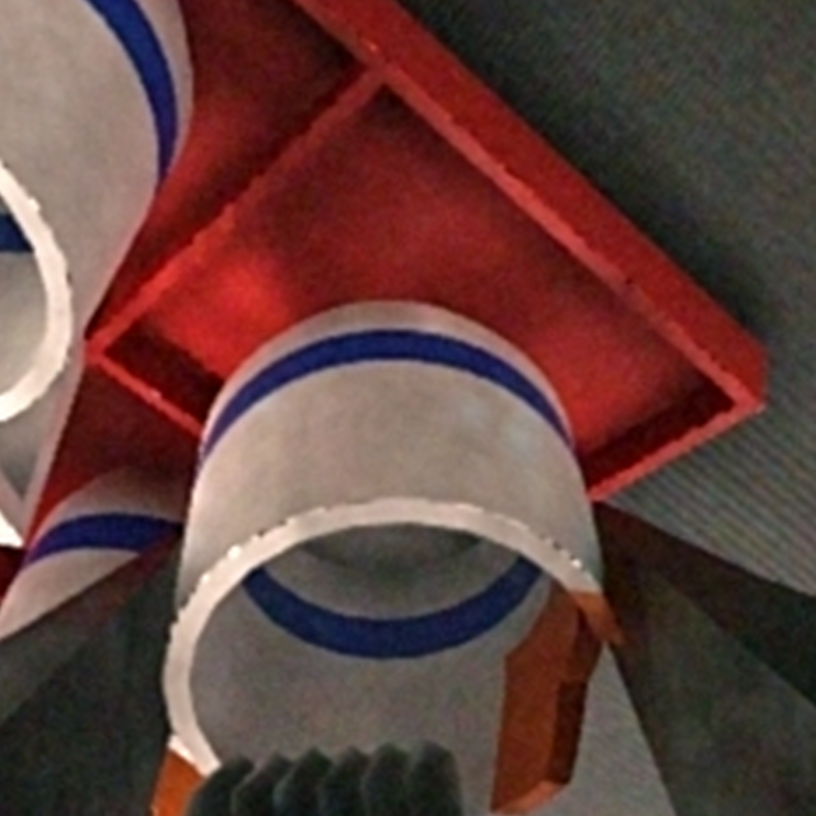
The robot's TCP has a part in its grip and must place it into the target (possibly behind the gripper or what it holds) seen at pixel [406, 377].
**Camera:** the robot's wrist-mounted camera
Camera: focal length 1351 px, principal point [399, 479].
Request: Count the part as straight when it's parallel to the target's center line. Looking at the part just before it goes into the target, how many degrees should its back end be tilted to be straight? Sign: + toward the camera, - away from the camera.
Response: -15.3°

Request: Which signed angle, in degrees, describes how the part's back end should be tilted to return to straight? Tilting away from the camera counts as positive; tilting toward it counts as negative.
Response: +15.3°

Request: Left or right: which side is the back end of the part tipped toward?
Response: Right
